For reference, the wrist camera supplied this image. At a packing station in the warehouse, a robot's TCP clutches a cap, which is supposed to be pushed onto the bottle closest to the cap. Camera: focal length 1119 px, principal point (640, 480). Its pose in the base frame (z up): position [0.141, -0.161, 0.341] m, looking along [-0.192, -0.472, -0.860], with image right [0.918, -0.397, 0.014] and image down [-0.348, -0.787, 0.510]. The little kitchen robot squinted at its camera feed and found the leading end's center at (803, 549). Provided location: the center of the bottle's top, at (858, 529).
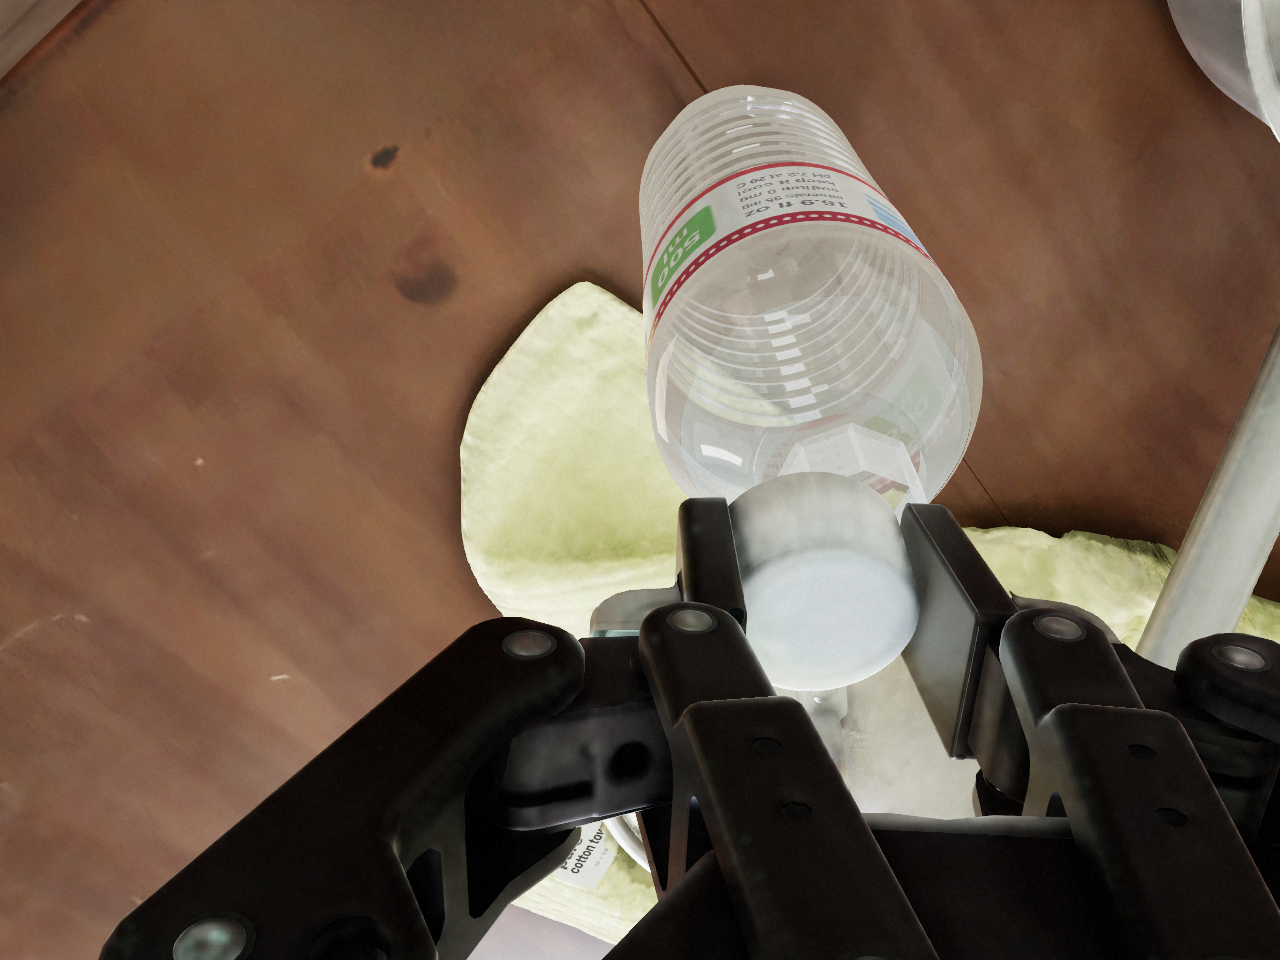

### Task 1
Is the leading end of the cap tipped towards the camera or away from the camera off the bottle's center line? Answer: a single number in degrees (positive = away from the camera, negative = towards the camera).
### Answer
-5

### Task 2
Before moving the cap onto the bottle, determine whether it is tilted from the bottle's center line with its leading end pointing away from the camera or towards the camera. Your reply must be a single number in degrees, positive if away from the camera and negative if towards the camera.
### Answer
-5

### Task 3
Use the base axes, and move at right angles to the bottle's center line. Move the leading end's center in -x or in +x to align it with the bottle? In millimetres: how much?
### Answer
+x, 9 mm

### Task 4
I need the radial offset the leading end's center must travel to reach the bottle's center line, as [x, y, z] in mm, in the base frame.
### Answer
[8.8, -2.8, 0.0]

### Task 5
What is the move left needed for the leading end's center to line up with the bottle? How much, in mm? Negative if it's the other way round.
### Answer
-9

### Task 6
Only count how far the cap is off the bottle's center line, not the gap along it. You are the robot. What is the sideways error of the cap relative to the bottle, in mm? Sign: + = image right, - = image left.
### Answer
-9 mm

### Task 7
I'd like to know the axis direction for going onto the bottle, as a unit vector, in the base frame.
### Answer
[0.00, 0.00, -1.00]

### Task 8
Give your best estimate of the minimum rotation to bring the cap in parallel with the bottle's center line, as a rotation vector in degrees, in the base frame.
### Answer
[-4, 2, 0]

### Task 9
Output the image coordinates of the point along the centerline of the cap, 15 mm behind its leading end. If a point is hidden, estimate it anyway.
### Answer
(817, 615)

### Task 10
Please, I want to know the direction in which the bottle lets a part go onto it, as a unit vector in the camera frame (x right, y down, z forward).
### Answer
[-0.01, -0.51, 0.86]

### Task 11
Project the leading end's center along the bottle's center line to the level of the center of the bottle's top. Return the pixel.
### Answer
(800, 535)
